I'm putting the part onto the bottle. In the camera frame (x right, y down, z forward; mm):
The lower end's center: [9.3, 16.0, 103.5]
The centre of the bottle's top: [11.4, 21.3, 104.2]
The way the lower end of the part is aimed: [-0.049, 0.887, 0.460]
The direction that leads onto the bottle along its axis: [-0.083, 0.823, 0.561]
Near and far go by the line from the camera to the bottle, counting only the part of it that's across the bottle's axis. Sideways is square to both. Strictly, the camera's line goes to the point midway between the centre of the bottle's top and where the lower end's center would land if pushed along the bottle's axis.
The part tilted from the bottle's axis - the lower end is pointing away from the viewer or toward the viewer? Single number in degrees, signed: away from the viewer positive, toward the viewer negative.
-6
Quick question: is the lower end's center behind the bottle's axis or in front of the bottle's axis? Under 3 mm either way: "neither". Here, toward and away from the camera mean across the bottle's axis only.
neither
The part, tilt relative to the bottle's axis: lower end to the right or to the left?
Right
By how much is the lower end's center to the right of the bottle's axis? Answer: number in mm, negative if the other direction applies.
-3
